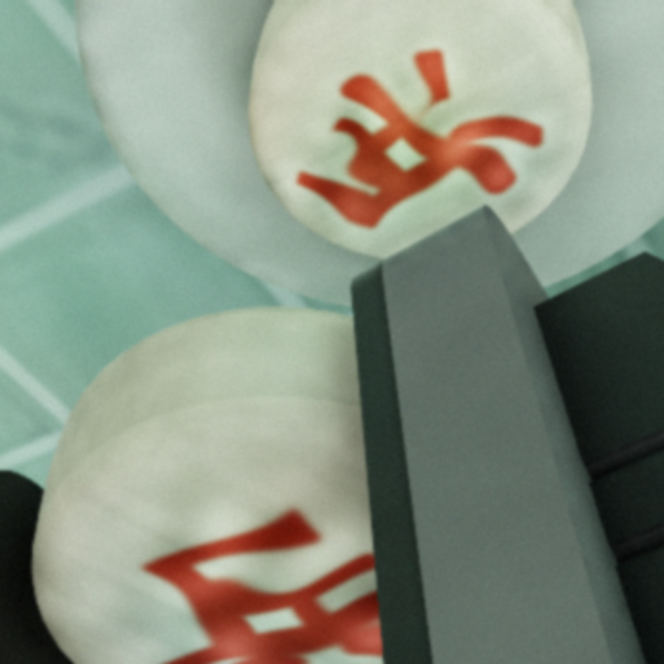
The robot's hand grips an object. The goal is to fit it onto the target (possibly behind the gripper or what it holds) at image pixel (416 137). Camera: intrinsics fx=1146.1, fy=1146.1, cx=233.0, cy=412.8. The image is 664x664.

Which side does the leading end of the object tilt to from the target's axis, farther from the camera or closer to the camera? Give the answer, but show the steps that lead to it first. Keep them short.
If it were straight, the object would be seen about 51° from end-on
It's seen about 42° from end-on
Its tail end leans 51 - 42 = 9° closer to the camera, so its leading end points farther from the camera
Final answer: Farther
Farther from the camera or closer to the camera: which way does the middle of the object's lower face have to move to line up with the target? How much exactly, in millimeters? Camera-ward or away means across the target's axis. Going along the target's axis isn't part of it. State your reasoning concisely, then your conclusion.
Leading end at (277, 478), target at (416, 137)
Gap along the axis ≈ 31.0 mm
Pushed straight on, it lands at (313, 159)
Its miss has a component of 26.0 px farther from the camera
Scale that way ≈ 11.42 px/mm
Offset = 26.0 / 11.42 = 2.3 mm
Final answer: Closer, 2.3 mm
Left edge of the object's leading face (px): (60, 474)
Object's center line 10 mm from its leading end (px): (274, 611)
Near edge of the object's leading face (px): (276, 293)
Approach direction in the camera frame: [0.11, -0.74, 0.67]
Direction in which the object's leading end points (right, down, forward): [0.04, -0.63, 0.78]
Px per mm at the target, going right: 13.8
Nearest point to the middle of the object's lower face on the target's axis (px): (412, 461)
